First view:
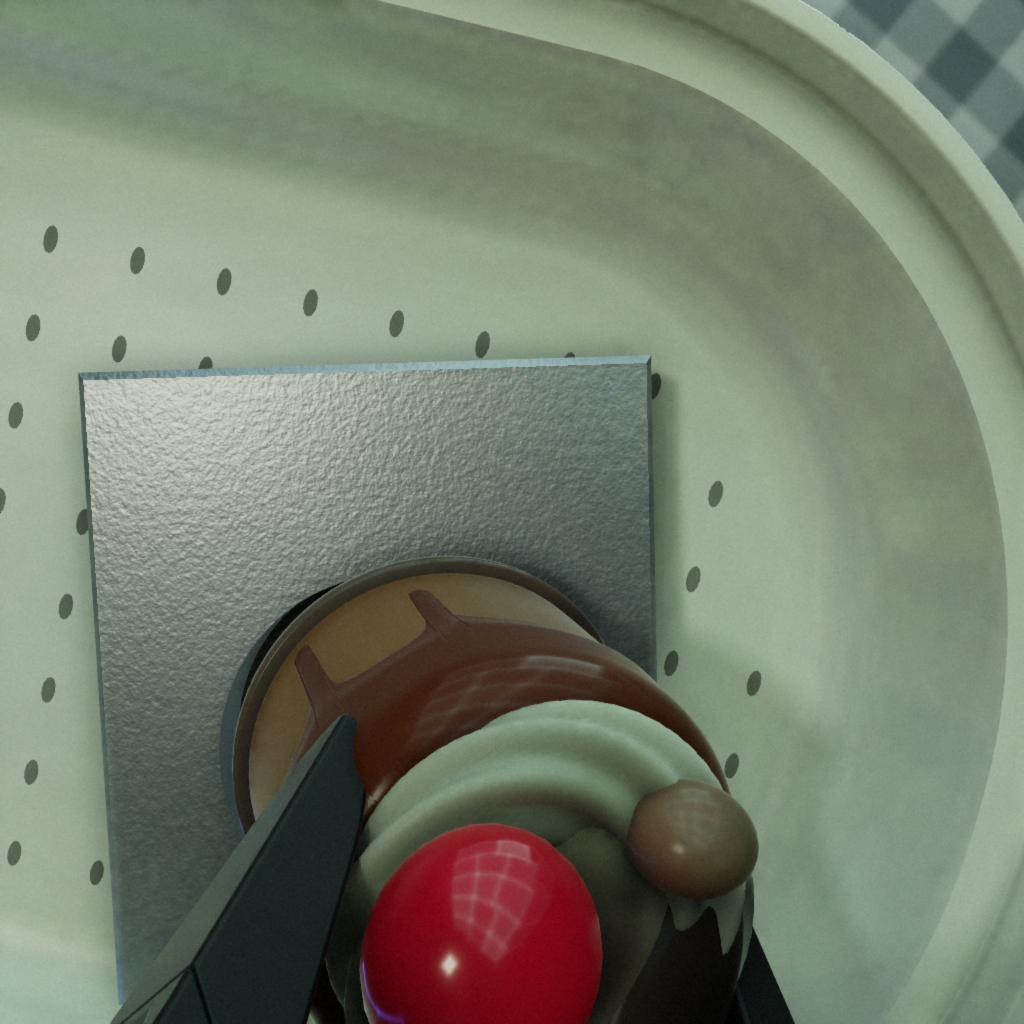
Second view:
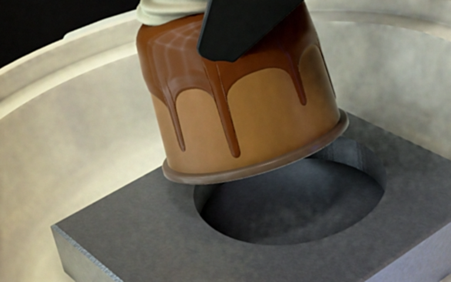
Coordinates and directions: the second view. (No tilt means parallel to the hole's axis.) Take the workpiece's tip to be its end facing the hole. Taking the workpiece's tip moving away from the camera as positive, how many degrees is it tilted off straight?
-17°

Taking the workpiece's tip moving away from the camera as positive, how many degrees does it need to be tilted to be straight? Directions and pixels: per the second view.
17°

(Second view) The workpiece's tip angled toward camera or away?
toward

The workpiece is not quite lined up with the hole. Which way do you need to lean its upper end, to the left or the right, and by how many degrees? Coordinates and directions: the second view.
To the right, 8°

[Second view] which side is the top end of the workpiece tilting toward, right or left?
left

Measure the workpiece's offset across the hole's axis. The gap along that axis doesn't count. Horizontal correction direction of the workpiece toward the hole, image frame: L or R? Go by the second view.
R

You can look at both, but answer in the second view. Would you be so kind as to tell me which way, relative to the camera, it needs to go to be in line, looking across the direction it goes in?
Toward the camera
